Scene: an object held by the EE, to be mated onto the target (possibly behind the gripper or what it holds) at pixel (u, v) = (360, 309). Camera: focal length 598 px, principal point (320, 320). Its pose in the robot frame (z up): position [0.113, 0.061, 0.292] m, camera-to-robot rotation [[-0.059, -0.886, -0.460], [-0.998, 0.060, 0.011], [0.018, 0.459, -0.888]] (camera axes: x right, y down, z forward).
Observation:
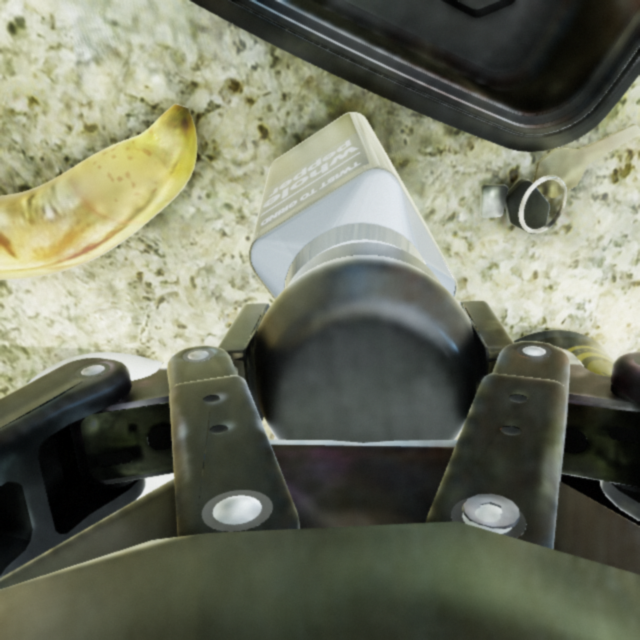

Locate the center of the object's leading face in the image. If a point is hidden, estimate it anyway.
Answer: (364, 324)
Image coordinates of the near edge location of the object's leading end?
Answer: (349, 242)
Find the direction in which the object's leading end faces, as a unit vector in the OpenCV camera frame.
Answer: [0.06, -0.38, 0.92]
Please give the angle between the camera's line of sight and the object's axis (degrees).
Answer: 23°
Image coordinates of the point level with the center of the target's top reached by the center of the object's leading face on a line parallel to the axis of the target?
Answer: (362, 315)
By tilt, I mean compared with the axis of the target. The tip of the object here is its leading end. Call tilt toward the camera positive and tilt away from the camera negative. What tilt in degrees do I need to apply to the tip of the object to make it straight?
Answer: +6°
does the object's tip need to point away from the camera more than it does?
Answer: no
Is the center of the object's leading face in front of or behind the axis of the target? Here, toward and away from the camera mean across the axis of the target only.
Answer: Behind
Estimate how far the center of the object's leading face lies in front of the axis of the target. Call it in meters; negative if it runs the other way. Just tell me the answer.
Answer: -0.002
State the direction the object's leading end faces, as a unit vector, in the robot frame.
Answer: [-0.09, -0.07, -0.99]
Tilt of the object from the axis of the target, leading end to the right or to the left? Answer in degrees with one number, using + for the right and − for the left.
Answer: +4
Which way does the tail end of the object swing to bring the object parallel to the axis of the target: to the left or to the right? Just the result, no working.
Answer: Right
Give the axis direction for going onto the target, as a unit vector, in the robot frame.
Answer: [0.00, 0.00, -1.00]
